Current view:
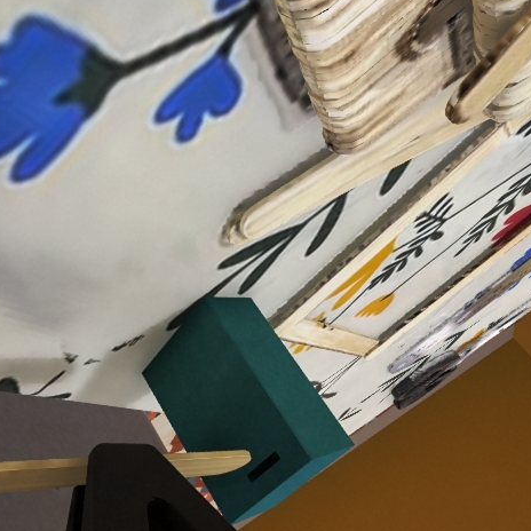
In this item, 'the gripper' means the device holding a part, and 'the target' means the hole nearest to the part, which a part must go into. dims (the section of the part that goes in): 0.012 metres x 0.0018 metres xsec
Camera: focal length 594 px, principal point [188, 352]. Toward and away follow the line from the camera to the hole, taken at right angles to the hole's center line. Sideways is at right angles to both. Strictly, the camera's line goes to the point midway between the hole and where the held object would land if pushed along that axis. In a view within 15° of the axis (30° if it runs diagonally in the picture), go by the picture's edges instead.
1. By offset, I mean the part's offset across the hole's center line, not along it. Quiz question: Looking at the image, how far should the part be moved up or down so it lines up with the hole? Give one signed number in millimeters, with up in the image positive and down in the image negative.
-2.8 mm
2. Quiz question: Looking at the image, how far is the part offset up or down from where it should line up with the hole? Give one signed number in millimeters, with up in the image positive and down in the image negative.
+2.8 mm
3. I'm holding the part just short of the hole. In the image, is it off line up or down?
up
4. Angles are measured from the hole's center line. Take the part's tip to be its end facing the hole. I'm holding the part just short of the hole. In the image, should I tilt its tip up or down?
Up
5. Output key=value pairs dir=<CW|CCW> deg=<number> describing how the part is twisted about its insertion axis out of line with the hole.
dir=CW deg=8.3
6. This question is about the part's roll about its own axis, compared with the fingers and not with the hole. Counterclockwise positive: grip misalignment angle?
-11.0°
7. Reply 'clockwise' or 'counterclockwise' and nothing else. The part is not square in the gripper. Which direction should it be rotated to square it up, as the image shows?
counterclockwise
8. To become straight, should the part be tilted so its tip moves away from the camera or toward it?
It should be tilted so its tip moves away from the camera.
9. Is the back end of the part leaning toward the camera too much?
No
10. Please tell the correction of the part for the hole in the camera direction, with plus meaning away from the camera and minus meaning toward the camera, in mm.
+2.7 mm
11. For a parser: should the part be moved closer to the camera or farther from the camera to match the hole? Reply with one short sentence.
It should be moved farther from the camera.
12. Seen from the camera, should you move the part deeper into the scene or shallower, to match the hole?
Deeper
